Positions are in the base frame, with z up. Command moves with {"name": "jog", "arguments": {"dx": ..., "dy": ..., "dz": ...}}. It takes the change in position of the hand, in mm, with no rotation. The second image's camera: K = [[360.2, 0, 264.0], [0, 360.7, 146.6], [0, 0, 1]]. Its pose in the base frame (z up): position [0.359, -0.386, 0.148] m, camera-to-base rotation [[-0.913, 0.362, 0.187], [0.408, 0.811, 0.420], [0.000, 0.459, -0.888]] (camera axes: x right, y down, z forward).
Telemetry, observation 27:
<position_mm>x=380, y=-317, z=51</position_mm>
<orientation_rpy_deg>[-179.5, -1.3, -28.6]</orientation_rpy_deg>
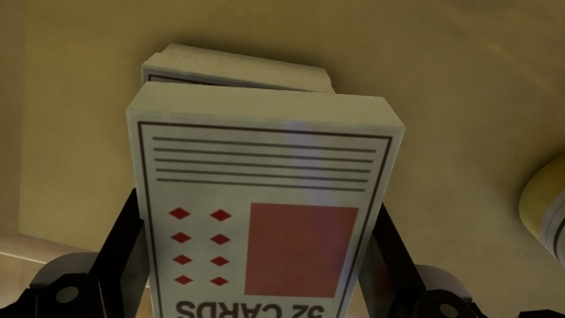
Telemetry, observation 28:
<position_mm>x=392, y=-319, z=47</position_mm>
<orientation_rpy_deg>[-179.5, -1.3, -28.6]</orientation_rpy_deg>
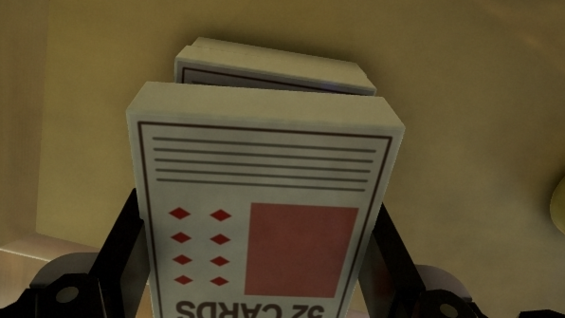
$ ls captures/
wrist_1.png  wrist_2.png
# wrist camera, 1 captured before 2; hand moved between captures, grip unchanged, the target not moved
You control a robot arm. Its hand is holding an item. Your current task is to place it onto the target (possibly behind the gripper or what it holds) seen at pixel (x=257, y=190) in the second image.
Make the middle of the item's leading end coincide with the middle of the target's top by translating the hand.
{"name": "jog", "arguments": {"dx": 0, "dy": 0, "dz": -14}}

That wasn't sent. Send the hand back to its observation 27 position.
{"name": "jog", "arguments": {"dx": -12, "dy": 2, "dz": 4}}
